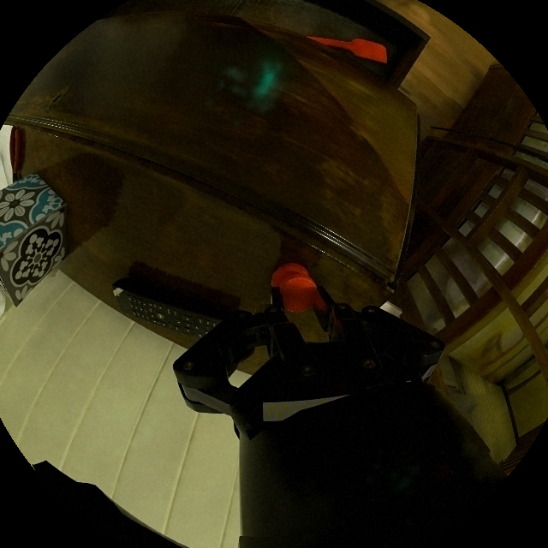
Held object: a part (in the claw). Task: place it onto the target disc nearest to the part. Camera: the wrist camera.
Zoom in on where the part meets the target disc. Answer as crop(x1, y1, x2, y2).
crop(260, 210, 360, 310)
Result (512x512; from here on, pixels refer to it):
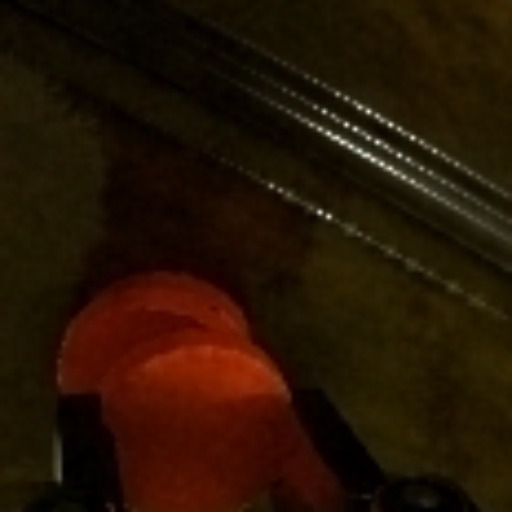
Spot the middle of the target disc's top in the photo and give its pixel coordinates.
[149, 383]
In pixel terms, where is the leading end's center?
[189, 417]
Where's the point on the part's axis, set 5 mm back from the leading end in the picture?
[194, 433]
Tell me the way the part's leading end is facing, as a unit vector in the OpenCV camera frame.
[-0.05, -0.43, 0.90]
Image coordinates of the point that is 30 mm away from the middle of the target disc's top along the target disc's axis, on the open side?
[134, 509]
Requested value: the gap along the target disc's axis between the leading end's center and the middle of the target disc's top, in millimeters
14
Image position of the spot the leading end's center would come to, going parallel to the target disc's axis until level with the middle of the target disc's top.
[193, 362]
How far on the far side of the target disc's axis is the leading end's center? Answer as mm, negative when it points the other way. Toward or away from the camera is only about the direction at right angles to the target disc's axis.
-6
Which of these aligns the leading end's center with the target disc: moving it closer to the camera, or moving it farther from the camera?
farther
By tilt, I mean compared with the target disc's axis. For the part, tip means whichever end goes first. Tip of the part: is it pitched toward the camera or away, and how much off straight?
Away, 12°
